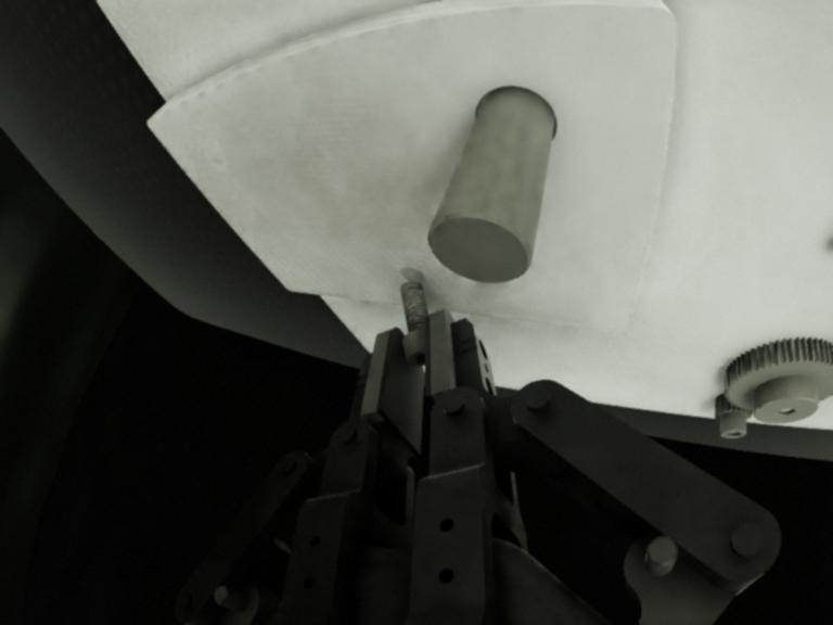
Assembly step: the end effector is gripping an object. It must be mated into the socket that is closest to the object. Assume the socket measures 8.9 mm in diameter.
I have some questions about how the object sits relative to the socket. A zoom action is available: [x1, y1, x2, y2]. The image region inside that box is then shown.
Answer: [340, 260, 460, 380]
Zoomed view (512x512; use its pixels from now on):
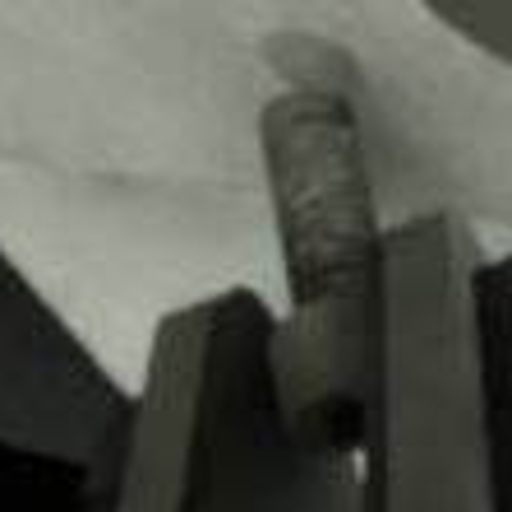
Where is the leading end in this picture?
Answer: (305,114)
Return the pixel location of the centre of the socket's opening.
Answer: (311,66)
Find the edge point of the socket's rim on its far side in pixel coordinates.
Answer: (301,91)
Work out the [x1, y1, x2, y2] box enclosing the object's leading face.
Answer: [258, 86, 352, 141]
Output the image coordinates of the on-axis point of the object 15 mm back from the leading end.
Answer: (336,271)
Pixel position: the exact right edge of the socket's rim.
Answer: (362,86)
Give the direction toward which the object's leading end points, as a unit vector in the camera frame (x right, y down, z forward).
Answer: [-0.17, -0.85, 0.50]
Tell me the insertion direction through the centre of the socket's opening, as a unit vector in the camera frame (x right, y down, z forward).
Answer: [0.32, -0.84, 0.44]
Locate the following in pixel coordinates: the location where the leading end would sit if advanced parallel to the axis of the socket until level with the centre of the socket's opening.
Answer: (315,89)
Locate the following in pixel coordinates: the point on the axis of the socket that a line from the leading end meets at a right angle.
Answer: (301,91)
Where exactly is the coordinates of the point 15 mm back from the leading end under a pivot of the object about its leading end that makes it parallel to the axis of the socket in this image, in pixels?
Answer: (244,269)
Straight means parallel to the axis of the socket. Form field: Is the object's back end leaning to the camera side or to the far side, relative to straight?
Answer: The back end leans 10° to the camera side.
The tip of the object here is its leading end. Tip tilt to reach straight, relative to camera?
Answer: 10° toward the camera.
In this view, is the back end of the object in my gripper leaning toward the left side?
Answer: No
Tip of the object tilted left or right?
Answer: Left
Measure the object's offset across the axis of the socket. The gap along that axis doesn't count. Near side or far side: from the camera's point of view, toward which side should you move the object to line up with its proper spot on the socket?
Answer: Near side
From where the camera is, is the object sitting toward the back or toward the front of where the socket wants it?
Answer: back
